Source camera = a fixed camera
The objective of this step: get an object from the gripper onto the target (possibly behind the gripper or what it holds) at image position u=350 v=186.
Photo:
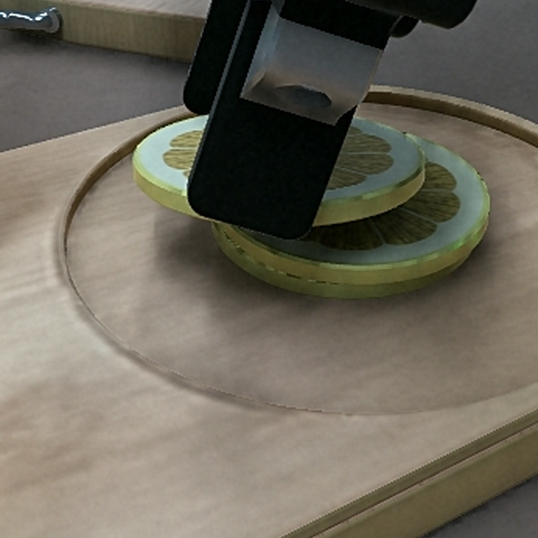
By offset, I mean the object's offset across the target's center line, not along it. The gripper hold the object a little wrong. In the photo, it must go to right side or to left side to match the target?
Right side
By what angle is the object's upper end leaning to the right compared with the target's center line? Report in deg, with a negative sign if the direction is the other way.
0
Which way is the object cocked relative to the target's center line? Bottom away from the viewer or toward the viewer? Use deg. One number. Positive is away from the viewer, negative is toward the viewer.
-10
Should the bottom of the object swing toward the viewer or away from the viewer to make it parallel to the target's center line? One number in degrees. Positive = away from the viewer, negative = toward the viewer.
10
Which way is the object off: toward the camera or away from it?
Toward the camera, 11 mm.
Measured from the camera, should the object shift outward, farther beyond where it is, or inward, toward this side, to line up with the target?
Outward
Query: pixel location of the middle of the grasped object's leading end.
(278, 169)
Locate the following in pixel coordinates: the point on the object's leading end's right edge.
(423, 172)
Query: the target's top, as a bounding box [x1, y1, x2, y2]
[215, 124, 490, 267]
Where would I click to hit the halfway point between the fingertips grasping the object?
(228, 179)
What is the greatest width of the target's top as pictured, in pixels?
276
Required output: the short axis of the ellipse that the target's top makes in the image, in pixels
141
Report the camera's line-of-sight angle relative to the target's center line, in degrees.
59
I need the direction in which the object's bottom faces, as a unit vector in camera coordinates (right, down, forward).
[0.01, 0.97, 0.26]
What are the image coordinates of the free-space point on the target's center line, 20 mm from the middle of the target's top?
(353, 102)
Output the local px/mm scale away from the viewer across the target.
2.4
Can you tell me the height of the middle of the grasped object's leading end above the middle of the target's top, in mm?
10
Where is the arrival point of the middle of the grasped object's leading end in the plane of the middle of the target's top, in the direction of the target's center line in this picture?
(278, 212)
